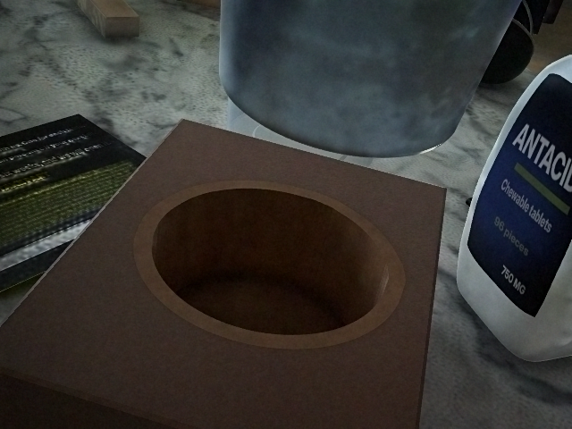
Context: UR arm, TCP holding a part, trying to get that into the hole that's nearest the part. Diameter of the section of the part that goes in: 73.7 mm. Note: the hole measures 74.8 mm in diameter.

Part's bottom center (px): [339, 100]
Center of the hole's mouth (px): [272, 252]
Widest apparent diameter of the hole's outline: 239 px
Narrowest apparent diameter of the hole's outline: 142 px
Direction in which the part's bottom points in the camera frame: [-0.18, 0.81, 0.56]
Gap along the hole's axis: 56.6 mm
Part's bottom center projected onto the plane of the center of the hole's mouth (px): [302, 266]
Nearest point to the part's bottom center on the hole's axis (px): [304, 86]
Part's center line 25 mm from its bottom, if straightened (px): [359, 9]
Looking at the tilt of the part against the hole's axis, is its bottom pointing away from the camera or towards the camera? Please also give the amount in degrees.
Away, 1 degree
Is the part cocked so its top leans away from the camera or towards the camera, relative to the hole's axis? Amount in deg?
Towards, 1 degree
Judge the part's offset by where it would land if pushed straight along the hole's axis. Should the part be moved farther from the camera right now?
Yes
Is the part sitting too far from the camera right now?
No
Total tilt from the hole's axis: 2 degrees
